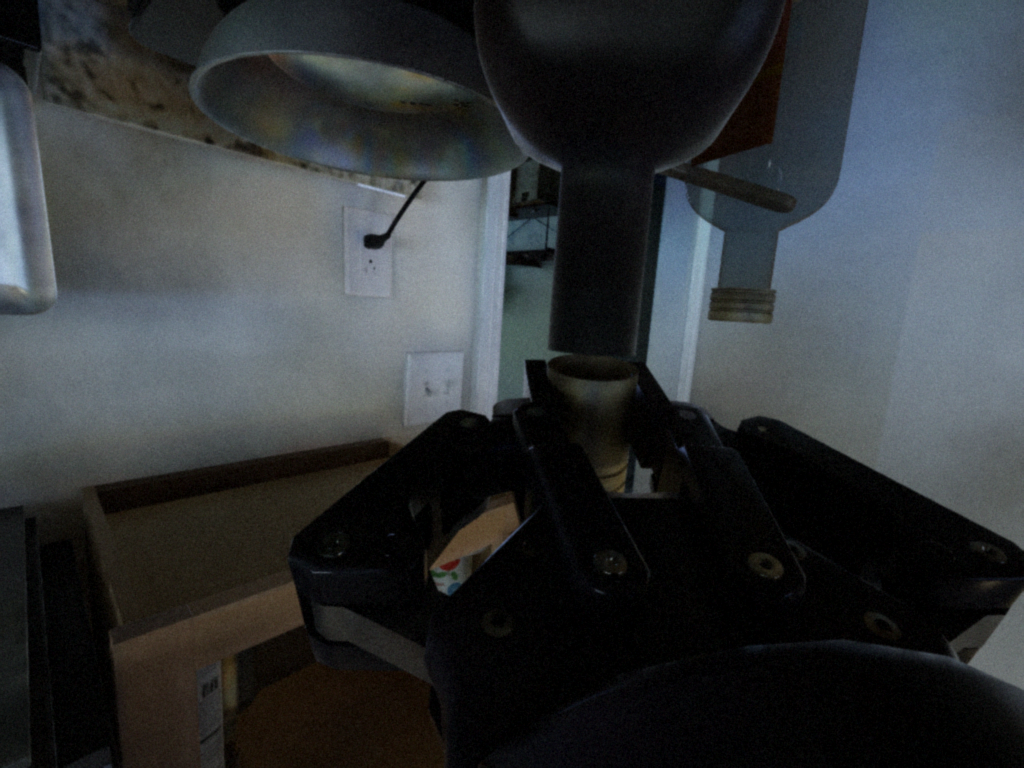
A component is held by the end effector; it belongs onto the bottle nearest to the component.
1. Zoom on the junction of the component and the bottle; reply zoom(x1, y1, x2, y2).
zoom(490, 340, 680, 530)
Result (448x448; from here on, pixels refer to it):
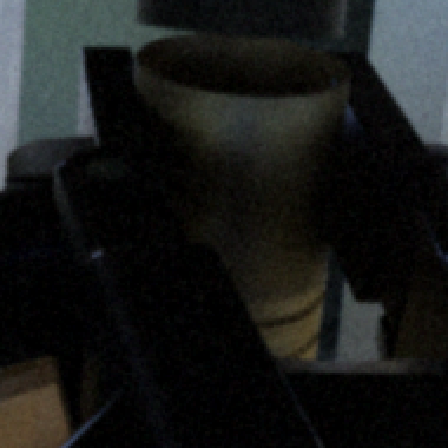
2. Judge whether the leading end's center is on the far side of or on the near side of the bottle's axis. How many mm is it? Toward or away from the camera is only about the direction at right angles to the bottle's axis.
Unclear from this view: probably between 3.0 mm to the near side and 16.0 mm to the far side. A closer look or another angle would help.
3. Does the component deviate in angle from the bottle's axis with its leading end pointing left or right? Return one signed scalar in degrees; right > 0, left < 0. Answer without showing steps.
0.4
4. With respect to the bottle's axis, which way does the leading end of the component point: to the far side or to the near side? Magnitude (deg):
Near side, 10.7°
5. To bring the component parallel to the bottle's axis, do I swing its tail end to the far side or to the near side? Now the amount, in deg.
Near side, 10.7°
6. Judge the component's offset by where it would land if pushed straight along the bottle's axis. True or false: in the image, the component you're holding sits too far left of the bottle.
False
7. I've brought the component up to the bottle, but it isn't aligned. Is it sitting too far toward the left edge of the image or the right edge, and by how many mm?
The right edge, 1.0 mm
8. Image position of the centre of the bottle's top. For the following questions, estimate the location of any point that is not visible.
[237, 27]
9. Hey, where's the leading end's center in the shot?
[241, 61]
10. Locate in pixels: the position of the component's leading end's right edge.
[350, 71]
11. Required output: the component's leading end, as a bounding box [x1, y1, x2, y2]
[135, 32, 350, 96]
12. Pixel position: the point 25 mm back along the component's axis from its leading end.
[225, 222]
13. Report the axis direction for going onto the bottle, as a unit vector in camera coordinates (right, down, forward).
[0.07, -0.99, -0.15]
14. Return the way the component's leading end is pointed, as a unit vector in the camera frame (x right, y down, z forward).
[0.04, -0.94, -0.33]
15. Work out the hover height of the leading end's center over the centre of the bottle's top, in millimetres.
4.7 mm
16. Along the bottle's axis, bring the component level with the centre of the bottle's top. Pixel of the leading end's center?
[244, 28]
